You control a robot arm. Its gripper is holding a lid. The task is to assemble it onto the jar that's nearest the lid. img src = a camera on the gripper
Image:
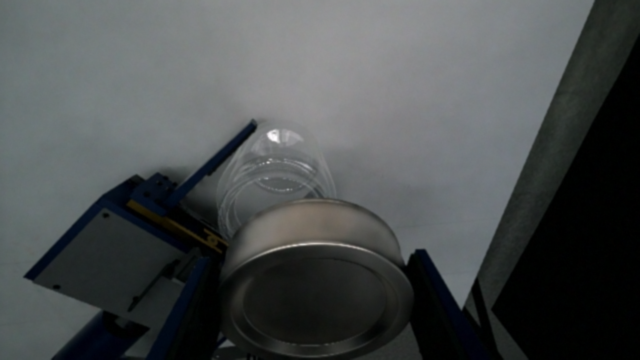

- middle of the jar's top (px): (276, 226)
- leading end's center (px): (314, 268)
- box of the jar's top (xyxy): [218, 176, 331, 266]
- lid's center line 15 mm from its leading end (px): (315, 302)
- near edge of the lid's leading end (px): (318, 196)
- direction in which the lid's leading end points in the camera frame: [-0.04, -0.48, 0.88]
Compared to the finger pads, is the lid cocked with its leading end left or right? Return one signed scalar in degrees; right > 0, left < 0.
0
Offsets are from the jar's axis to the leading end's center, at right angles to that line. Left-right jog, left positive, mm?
17.8 mm
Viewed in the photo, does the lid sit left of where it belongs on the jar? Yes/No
No
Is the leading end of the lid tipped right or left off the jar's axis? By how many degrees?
4° right
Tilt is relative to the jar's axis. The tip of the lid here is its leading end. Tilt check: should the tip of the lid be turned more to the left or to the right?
left
